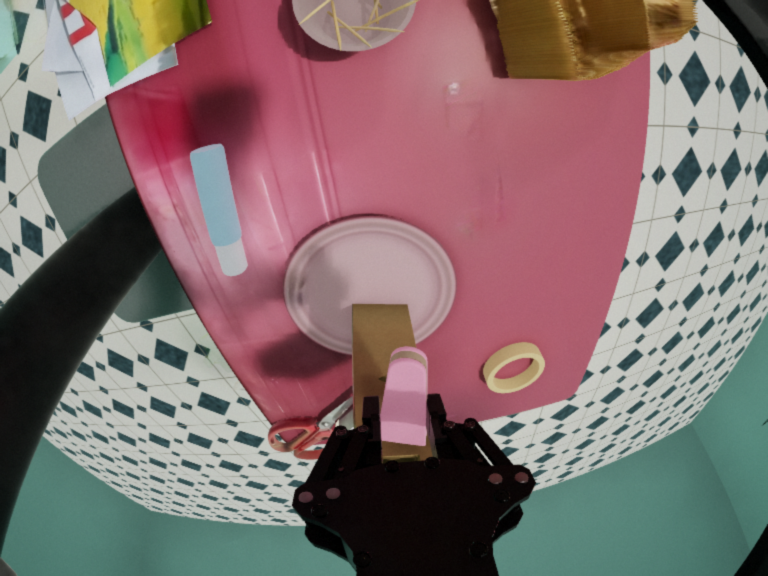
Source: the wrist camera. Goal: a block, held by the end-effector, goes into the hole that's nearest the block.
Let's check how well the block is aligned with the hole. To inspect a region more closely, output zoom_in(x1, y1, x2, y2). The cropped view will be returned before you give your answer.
zoom_in(300, 310, 490, 500)
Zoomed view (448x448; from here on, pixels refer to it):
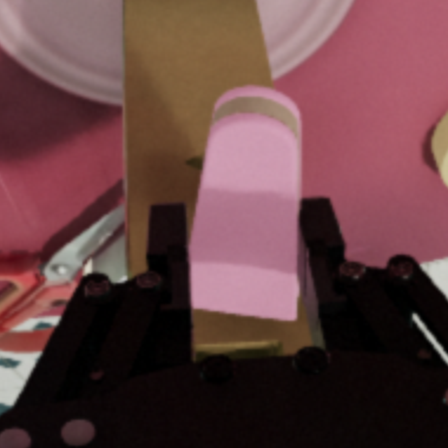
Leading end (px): [239, 299]
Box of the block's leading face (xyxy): [179, 275, 298, 322]
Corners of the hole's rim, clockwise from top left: [160, 345], [281, 340], [288, 379], [162, 386]
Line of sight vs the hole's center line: 24°
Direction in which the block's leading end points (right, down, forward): [-0.01, 0.78, 0.62]
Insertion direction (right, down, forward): [-0.08, 0.80, 0.59]
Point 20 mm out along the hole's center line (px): [232, 331]
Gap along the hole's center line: 10.5 mm
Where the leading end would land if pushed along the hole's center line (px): [235, 317]
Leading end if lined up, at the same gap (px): [228, 347]
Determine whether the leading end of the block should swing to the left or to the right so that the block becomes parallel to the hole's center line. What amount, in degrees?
Left, 3°
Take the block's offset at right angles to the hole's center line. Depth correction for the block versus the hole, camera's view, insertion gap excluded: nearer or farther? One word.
nearer
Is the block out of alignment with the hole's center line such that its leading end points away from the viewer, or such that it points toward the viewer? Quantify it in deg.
Away, 3°
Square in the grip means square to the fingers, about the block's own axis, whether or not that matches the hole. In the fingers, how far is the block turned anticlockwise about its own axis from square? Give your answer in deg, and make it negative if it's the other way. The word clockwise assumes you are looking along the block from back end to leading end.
-12
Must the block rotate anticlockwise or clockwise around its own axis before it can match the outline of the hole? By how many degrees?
Anticlockwise, 14°
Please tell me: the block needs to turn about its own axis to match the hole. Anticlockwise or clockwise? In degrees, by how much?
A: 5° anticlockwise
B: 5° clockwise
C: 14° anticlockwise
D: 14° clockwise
C
